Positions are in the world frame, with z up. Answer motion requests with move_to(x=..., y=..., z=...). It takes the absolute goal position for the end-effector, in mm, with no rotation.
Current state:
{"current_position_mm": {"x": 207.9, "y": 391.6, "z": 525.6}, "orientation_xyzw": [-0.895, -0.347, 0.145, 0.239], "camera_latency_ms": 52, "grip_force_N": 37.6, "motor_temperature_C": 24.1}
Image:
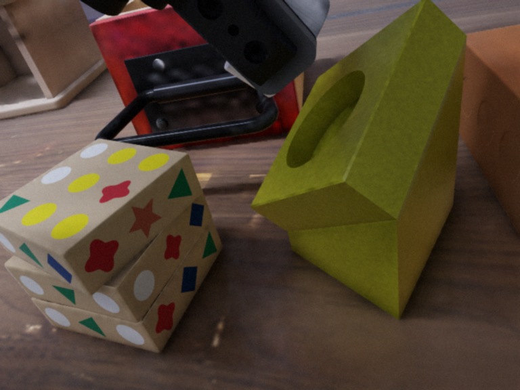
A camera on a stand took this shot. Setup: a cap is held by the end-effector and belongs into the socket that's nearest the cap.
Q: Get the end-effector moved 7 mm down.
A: move_to(x=207.9, y=391.6, z=518.6)

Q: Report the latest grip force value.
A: 37.6 N
